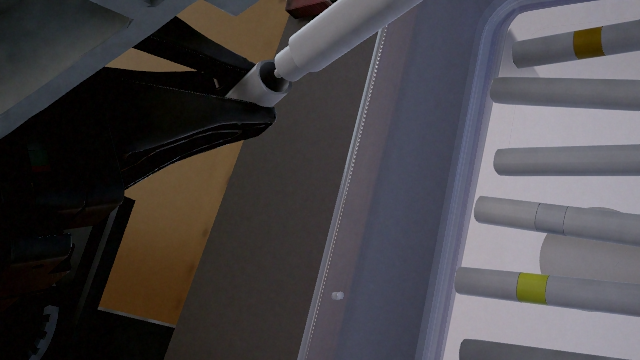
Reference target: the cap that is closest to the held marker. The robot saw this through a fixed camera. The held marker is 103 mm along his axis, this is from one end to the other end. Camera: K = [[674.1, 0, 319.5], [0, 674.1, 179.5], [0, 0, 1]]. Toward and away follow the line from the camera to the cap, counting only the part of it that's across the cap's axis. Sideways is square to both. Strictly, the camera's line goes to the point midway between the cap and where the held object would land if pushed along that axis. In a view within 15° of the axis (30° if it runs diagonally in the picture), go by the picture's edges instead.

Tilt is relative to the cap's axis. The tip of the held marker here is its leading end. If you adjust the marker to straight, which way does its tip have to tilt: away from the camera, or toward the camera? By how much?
Away from the camera, 3 degrees
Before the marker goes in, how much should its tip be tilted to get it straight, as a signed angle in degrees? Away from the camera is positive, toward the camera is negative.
+3°
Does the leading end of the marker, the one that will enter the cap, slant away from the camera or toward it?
toward
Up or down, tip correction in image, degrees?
Down 5°
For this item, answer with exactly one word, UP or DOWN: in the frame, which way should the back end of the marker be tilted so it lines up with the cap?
UP
